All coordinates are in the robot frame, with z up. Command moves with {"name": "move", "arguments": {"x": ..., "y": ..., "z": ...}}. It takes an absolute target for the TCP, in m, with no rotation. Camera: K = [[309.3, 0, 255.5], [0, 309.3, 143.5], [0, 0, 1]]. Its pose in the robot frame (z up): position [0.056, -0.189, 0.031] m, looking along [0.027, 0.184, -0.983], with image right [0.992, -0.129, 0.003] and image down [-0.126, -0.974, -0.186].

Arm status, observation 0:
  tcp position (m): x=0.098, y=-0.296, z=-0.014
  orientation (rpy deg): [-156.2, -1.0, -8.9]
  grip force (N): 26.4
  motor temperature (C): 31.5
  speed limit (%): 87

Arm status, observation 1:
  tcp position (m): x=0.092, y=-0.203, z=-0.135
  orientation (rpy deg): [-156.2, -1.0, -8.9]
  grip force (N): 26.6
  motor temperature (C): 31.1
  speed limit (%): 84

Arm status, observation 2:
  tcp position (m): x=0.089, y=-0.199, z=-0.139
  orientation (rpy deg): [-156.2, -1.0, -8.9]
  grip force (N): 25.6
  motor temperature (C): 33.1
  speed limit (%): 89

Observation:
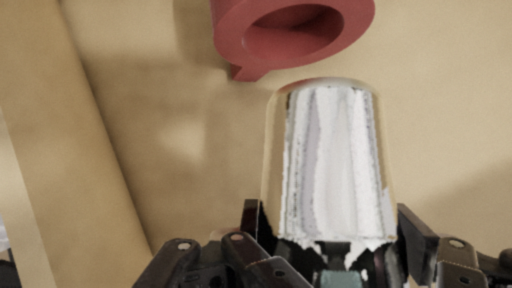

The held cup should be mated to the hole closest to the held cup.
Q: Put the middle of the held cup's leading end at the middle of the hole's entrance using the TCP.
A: {"name": "move", "arguments": {"x": 0.082, "y": -0.155, "z": -0.153}}
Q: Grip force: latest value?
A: 25.6 N
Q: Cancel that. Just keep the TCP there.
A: {"name": "move", "arguments": {"x": 0.089, "y": -0.199, "z": -0.139}}
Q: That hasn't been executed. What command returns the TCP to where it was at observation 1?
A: {"name": "move", "arguments": {"x": 0.092, "y": -0.203, "z": -0.135}}
